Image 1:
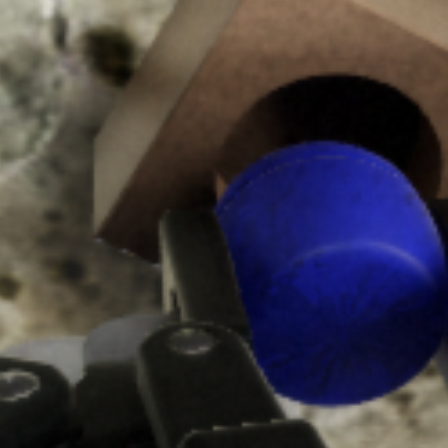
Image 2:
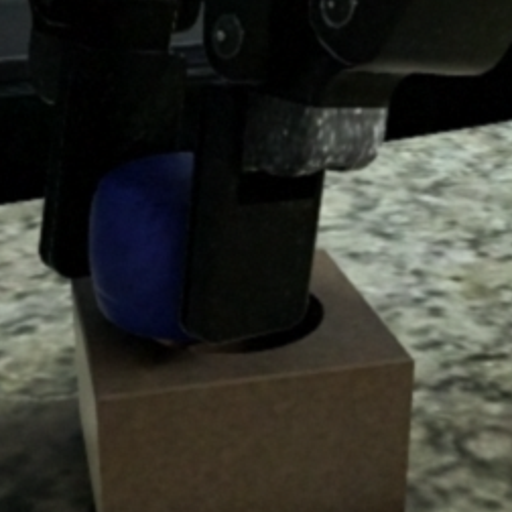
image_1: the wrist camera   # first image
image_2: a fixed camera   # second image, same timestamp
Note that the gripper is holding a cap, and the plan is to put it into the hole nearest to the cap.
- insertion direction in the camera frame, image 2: [-0.05, 0.93, 0.37]
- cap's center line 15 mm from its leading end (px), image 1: (331, 291)
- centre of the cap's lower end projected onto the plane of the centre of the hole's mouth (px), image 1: (309, 217)
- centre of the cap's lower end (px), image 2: (190, 303)
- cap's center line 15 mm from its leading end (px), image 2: (187, 220)
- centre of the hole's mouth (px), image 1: (328, 176)
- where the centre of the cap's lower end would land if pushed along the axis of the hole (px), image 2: (191, 318)
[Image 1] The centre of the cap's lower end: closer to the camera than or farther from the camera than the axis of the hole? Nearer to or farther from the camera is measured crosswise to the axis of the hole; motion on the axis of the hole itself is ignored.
farther
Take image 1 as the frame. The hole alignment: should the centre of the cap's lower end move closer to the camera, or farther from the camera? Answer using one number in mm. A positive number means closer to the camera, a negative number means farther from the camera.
6
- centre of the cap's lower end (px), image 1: (312, 227)
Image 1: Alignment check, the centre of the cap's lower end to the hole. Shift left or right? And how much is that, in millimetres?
4 mm right
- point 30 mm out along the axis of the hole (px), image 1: (370, 302)
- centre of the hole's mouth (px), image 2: (230, 310)
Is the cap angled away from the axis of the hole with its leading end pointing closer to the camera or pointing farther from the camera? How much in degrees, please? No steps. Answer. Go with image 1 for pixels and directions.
1 deg closer
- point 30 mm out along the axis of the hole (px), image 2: (229, 142)
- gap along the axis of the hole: 3 mm
